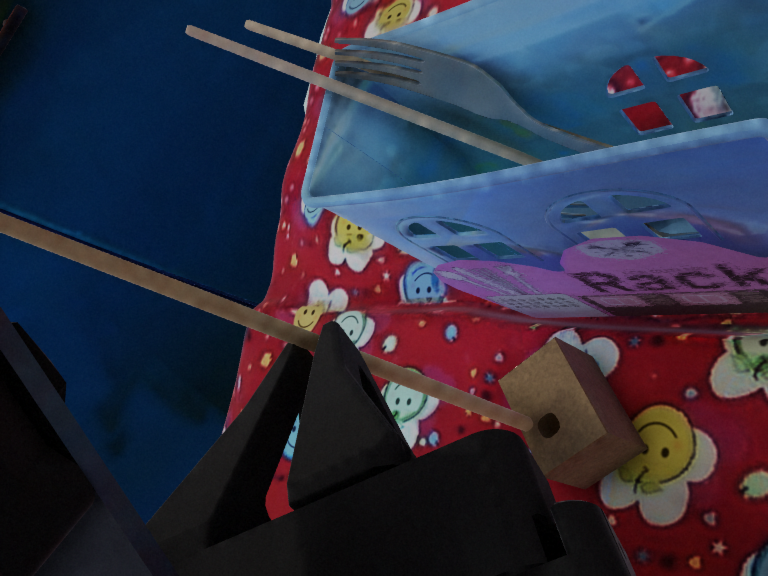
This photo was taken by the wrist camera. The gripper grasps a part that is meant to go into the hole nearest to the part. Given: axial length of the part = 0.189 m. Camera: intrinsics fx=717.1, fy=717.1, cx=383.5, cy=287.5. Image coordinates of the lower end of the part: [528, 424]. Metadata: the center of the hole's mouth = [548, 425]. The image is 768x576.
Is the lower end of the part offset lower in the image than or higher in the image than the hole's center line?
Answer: Lower
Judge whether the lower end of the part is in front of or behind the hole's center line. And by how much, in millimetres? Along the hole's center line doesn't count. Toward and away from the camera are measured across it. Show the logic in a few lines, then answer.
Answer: Leading end at [528, 424], hole at [548, 425]
Gap along the axis ≈ 2.1 mm
Pushed straight in, it lands at [531, 425]
Its miss has a component of 16.4 px away from the viewer
Scale that way ≈ 2.44 px/mm
Offset = 16.4 / 2.44 = 6.7 mm
Answer: 6.7 mm behind
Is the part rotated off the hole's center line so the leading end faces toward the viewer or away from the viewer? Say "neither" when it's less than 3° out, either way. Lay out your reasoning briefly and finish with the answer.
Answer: If it were straight, the part would be seen about 35° from end-on
It's seen about 35° from end-on
Its back end leans 35 - 35 = 0°
Answer: neither
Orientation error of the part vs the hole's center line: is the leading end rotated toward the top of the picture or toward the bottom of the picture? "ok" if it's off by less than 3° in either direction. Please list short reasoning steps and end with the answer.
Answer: Leading end at [528, 424]
50 mm back along its center line: [437, 389]
If it were straight, that would be at [436, 391]
The difference has a component of 1.7 px toward the top of the picture
At about 3.29 px/mm, that's 1.7 / 3.29 = 0.5 mm
Its back end leans asin(0.5 / 50) = 1° that way, so its leading end points toward the bottom of the picture
Answer: ok
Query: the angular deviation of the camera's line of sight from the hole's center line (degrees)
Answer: 34
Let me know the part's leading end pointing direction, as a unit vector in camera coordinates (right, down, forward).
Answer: [0.68, 0.34, 0.65]
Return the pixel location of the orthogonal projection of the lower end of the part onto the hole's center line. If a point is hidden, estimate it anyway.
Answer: [545, 424]
